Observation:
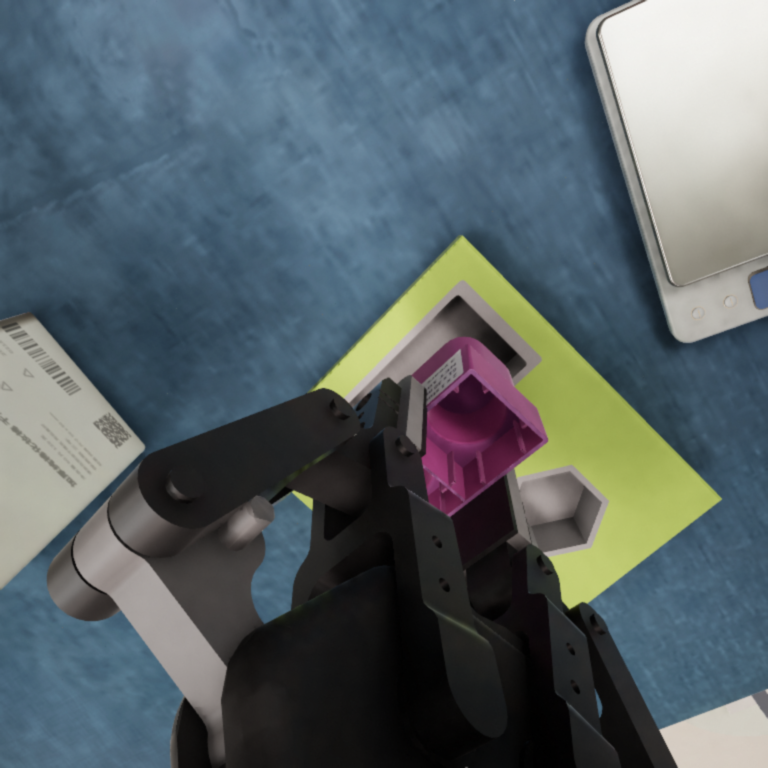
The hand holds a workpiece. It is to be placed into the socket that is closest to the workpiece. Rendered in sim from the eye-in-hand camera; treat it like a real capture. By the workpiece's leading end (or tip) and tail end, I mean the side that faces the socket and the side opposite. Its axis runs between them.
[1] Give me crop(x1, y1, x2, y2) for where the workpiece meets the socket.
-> crop(240, 260, 570, 590)
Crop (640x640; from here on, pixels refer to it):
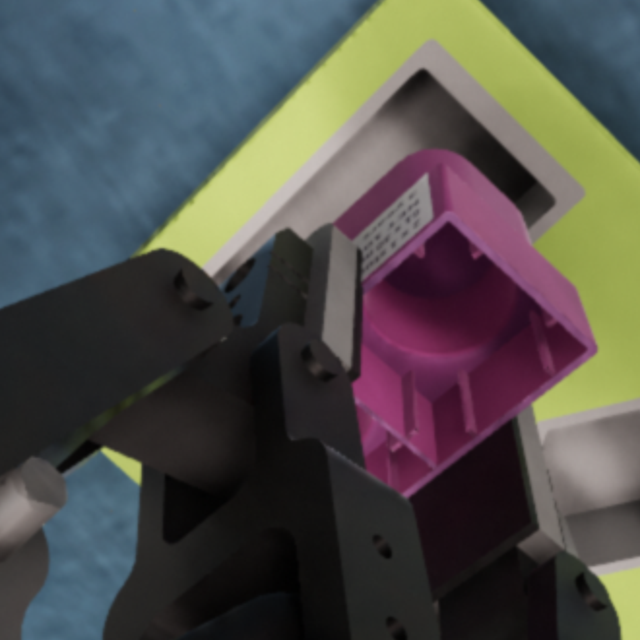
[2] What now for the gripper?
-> Tilt the workpiece's tail end 11 degrees towards the camera, pivoting on its leading end. Then slide it straight in.
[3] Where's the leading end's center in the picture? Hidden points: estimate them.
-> [367, 291]
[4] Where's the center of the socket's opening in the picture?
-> [365, 255]
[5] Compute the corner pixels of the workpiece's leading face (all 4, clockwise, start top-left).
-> [200, 343], [434, 127], [546, 234], [309, 432]
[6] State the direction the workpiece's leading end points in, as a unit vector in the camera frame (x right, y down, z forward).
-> [0.07, -0.43, 0.90]
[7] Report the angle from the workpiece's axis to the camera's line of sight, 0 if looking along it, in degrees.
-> 28 degrees
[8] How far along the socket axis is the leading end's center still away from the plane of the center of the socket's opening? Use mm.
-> 22 mm
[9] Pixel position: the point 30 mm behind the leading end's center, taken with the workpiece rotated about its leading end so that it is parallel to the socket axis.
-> [367, 348]
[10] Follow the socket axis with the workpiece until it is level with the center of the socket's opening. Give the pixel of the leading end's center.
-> [367, 257]
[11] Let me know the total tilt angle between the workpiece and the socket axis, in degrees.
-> 11 degrees
